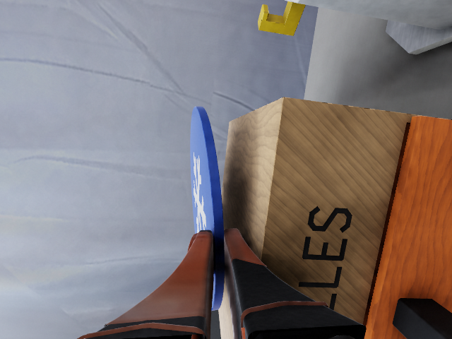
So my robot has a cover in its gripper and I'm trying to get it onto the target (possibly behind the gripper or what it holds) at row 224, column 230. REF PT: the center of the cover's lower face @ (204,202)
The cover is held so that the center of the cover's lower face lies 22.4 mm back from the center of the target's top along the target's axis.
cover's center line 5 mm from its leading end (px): (198,203)
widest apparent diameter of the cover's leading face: 203 px
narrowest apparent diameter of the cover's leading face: 25 px
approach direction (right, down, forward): [0.99, 0.09, 0.12]
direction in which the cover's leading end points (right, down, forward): [0.97, -0.06, 0.22]
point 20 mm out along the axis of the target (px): (205,222)
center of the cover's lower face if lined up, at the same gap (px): (202,222)
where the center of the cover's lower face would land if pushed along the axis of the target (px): (231,204)

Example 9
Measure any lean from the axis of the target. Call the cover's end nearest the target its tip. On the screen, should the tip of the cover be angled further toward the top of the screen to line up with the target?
No

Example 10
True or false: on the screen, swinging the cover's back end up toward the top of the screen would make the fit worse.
False

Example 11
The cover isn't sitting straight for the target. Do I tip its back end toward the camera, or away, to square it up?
Away

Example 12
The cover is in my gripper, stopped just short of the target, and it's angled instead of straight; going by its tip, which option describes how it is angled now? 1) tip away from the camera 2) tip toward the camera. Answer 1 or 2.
1

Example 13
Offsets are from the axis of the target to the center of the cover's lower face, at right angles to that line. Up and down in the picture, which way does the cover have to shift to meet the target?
Down

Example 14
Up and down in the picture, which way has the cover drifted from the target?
Up
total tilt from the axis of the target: 10°
